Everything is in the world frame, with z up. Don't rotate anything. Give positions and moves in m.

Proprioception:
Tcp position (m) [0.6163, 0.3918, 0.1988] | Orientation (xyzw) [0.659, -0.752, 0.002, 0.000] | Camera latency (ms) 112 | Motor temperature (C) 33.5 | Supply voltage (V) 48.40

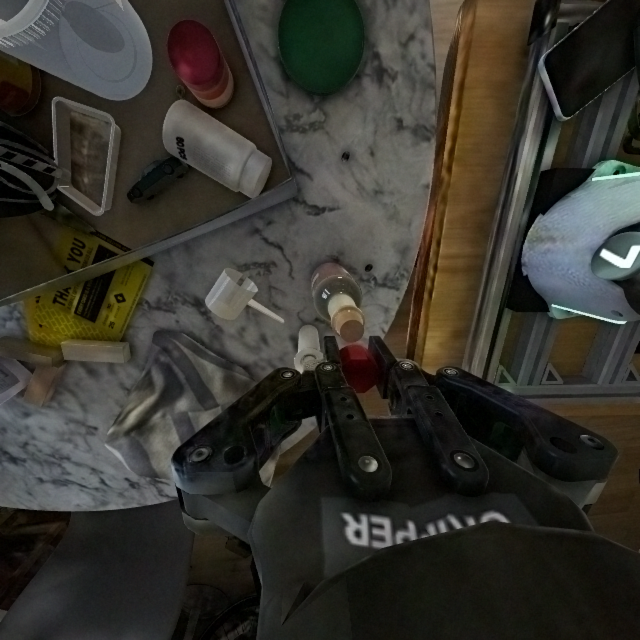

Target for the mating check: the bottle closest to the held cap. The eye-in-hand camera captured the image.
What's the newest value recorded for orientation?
[0.659, -0.752, 0.002, 0.000]
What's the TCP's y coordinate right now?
0.3918 m
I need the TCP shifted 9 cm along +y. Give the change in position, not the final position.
[0.0000, 0.0900, 0.0000]
